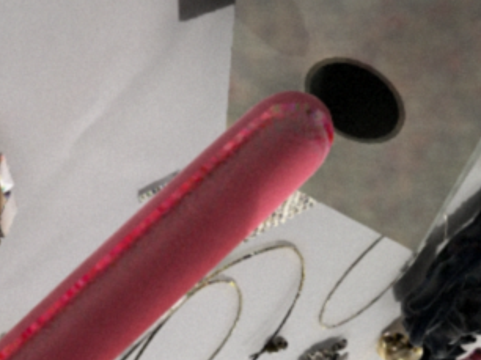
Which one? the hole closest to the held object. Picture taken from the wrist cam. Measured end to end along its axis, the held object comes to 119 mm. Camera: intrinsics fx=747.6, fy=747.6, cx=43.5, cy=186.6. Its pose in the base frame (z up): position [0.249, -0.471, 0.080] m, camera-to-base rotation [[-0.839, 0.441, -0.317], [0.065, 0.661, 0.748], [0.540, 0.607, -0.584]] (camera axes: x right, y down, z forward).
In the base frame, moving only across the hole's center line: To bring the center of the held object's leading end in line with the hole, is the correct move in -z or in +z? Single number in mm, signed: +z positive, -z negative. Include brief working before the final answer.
Move right ≈ 3.1 mm, along [-0.32, 0.26, 0.91]
Move away from the camera ≈ 0.8 mm, along [-0.10, 0.95, -0.30]
z: 3.1 × 0.91 + 0.8 × -0.3 = 2.6 mm
Final answer: 2.6
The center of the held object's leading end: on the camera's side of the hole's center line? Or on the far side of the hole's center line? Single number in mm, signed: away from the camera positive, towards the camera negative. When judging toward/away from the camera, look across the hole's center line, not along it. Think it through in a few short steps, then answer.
Leading end at x=320, y=105, hole at x=352, y=102
Gap along the axis ≈ 3.8 mm
Pushed straight in, it lands at x=334, y=86
Its miss has a component of 4.0 px towards the camera
Scale that way ≈ 4.81 px/mm
Offset = 4.0 / 4.81 = 0.8 mm
Final answer: -0.8
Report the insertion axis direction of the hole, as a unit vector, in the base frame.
[-0.94, -0.18, -0.28]
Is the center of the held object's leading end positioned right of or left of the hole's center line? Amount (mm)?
3.1 mm left
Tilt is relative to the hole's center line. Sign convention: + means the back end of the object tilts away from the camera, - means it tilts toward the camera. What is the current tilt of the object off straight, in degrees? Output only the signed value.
+15
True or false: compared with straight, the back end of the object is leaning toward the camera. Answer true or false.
false
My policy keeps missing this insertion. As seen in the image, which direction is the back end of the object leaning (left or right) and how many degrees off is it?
Left, 10 degrees
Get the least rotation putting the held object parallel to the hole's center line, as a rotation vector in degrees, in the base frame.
[6, -14, -11]
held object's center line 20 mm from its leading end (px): x=209, y=206
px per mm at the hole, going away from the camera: 4.8
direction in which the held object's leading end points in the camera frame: [0.74, -0.67, 0.02]
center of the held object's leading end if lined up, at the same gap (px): x=338, y=121
